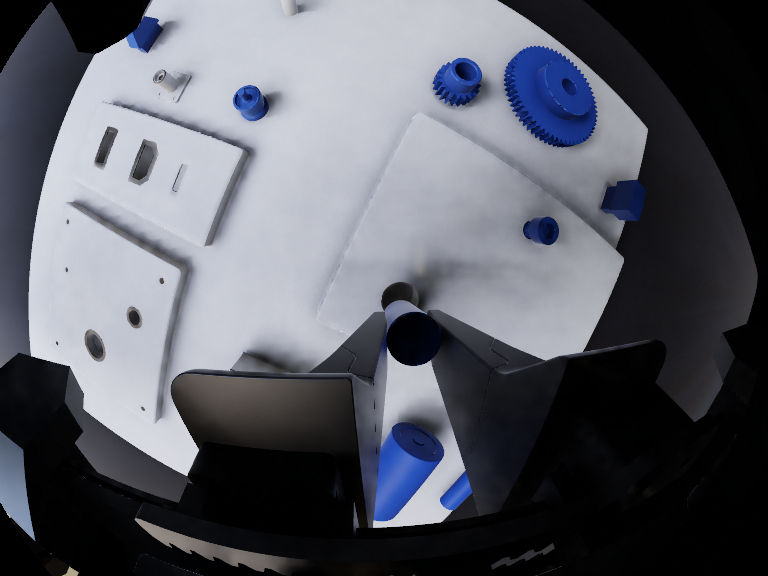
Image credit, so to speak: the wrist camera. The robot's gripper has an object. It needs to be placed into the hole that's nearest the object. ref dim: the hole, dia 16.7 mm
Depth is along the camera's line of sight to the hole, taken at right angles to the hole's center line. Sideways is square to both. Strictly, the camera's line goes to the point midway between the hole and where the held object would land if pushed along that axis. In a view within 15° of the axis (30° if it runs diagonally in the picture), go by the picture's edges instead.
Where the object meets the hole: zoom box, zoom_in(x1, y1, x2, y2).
zoom_in(330, 260, 490, 420)
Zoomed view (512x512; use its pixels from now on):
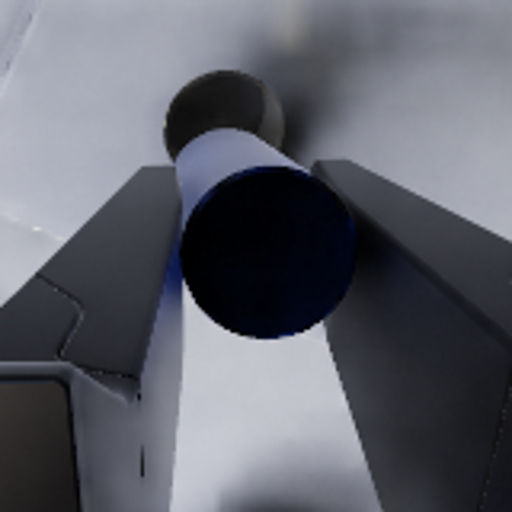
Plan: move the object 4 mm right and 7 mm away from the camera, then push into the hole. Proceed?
Not yet. That move goes the wrong way. Tilt the object's tail end 11.1° away from the camera, pivoting on its leading end. Move the object 4 mm right and 7 mm toward the camera. Then push it straight in.
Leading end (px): (226, 186)
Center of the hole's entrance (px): (224, 130)
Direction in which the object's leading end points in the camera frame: [-0.02, -0.03, 1.00]
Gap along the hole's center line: 2 mm
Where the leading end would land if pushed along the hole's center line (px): (224, 181)
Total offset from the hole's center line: 7 mm
